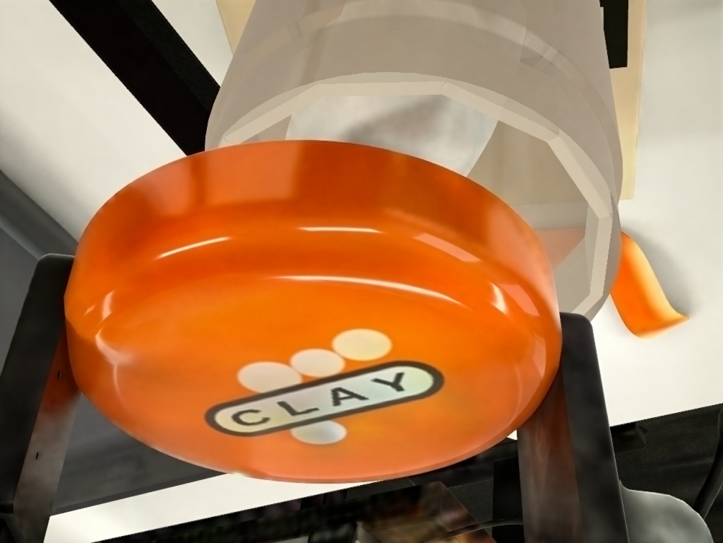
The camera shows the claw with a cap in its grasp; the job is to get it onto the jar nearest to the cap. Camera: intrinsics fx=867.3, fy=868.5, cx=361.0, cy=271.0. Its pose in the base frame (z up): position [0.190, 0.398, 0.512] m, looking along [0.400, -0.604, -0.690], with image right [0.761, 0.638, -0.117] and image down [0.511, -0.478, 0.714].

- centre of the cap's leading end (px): (316, 305)
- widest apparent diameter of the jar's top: 416 px
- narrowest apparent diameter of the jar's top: 297 px
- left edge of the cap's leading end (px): (77, 288)
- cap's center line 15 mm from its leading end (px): (311, 391)
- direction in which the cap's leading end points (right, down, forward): [0.01, -0.80, 0.60]
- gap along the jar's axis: 8.0 mm
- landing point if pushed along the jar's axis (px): (324, 268)
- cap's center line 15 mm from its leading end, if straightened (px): (300, 383)
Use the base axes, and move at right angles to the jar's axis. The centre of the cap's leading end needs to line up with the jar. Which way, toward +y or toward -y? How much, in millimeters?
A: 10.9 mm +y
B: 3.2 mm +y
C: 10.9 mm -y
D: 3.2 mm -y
A
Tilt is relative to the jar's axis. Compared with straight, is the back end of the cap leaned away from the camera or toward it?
Away from the camera
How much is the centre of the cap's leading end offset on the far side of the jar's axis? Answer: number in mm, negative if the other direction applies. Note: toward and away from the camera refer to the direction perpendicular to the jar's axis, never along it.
5.6
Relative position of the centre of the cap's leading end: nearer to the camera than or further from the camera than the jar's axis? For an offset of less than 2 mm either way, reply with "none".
further
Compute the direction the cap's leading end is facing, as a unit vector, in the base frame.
[-0.16, 0.03, -0.99]
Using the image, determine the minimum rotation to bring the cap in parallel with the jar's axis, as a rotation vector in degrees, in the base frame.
[-2, -9, 0]
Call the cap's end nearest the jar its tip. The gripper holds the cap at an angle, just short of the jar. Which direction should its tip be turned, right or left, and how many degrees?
Right, 7 degrees
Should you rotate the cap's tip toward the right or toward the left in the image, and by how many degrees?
Toward the right, 7°
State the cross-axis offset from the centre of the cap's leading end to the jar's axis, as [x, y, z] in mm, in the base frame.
[6.4, 10.9, 0.0]
